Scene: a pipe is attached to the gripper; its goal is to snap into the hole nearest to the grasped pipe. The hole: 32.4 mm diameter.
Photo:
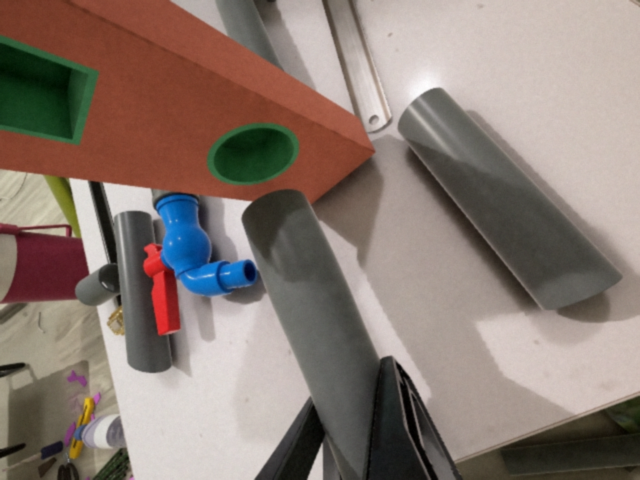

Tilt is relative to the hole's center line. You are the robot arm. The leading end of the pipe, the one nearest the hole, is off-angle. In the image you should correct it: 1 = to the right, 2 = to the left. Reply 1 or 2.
1
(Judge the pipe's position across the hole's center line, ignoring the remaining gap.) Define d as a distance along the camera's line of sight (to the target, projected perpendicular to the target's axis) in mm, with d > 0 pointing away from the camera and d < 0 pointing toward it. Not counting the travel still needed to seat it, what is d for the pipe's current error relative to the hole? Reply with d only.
15.5
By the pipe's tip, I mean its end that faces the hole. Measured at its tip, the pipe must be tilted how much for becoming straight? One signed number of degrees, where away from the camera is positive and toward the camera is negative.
-3°
